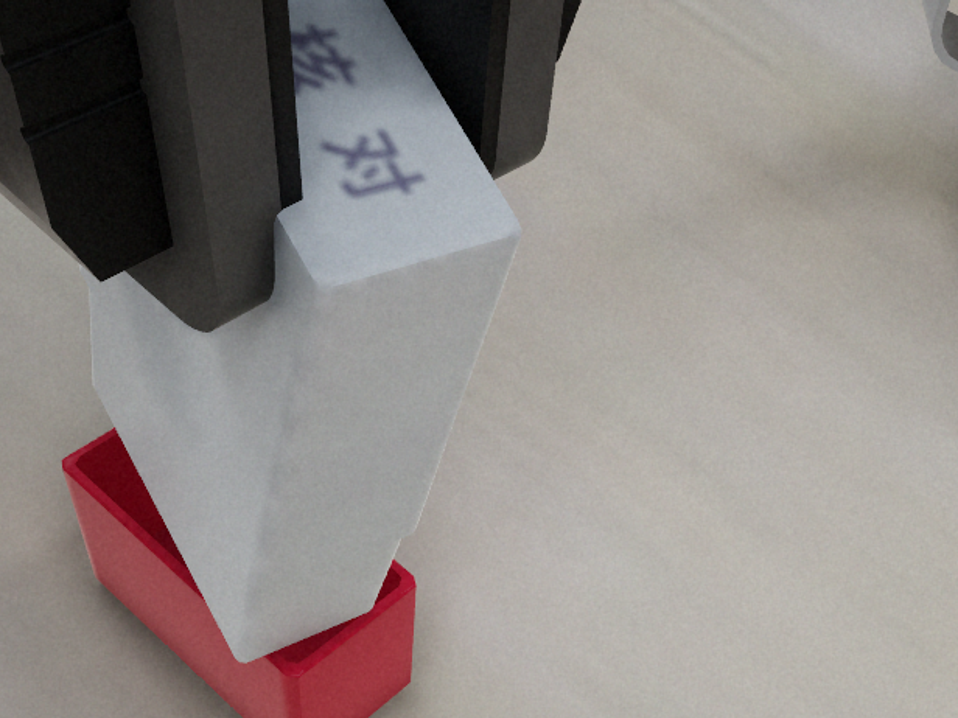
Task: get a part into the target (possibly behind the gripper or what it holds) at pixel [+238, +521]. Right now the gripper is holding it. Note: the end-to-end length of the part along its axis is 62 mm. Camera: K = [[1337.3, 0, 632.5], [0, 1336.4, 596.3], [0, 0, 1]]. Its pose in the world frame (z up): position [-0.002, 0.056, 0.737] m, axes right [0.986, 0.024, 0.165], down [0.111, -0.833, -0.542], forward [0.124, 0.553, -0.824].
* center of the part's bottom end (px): x=233, y=494
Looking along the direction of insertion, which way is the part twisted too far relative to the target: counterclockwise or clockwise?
clockwise
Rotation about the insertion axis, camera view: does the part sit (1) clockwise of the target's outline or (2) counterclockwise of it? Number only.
1
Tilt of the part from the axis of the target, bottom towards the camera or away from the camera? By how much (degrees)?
away, 11 degrees
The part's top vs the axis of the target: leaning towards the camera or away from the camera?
towards
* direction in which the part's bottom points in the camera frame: [-0.33, 0.39, 0.86]
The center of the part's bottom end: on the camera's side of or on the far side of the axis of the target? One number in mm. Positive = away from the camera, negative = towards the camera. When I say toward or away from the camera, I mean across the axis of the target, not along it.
-0.3
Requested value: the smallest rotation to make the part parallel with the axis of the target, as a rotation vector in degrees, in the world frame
[-9, -10, 0]
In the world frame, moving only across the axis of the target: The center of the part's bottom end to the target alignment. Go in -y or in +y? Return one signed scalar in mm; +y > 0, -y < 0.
+0.3
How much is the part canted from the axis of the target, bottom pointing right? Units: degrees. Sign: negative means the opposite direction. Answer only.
-7
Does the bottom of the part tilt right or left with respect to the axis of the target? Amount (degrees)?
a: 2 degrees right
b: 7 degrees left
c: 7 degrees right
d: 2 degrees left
b
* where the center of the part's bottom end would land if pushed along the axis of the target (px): x=236, y=523
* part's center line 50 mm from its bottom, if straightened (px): x=176, y=72
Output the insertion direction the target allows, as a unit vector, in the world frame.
[0.00, 0.00, -1.00]
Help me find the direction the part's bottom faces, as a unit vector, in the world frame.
[-0.17, 0.15, -0.97]
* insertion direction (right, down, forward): [-0.16, 0.54, 0.82]
